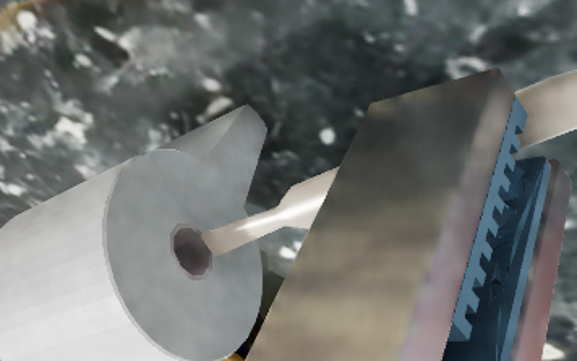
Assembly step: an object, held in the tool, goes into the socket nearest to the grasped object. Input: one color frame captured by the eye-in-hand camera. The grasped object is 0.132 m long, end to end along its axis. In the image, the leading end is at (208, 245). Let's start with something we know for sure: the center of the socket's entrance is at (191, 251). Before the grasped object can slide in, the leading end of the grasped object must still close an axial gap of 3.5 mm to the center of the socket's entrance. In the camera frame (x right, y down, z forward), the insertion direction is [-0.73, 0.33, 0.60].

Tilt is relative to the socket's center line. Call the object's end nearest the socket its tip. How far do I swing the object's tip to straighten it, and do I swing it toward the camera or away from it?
6°, away from the camera
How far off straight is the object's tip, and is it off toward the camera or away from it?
6°, toward the camera
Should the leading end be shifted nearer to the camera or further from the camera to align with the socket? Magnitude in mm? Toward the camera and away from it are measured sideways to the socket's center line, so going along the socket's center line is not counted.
Nearer, 2 mm
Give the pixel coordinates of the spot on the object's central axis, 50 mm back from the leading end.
(433, 154)
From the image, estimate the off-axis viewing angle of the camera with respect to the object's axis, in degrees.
55°
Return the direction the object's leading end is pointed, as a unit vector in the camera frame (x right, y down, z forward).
[-0.78, 0.37, 0.51]
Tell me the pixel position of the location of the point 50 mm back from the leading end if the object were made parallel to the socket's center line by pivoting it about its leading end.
(427, 167)
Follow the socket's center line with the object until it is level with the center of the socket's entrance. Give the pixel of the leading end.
(196, 249)
